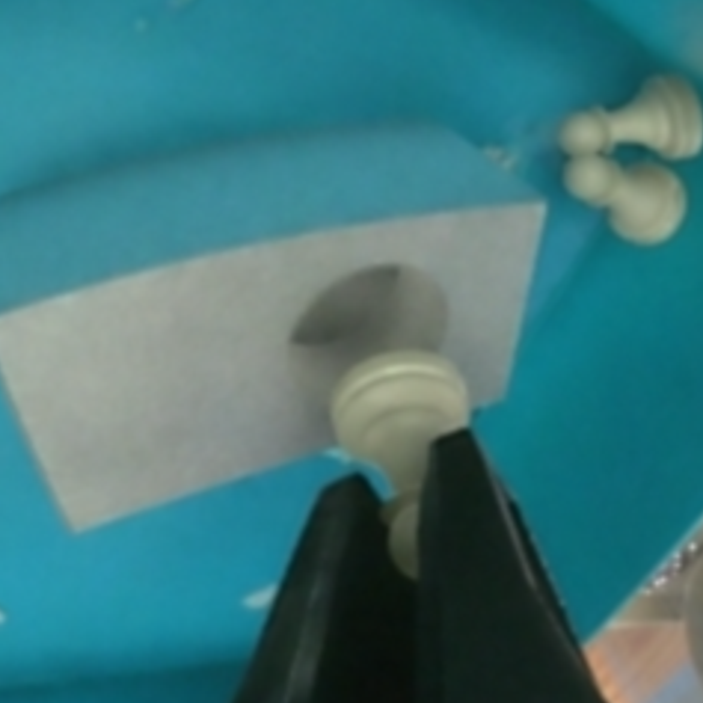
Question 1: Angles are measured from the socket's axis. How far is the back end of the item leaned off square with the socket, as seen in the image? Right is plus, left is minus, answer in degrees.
-16.6°
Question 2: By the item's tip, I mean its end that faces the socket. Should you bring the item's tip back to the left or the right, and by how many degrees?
The left, 16.6°
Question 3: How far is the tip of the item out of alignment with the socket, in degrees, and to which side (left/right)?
16.6 degrees, right
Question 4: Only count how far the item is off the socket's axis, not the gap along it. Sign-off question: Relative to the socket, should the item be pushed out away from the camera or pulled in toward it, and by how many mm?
In toward the camera, 5.1 mm
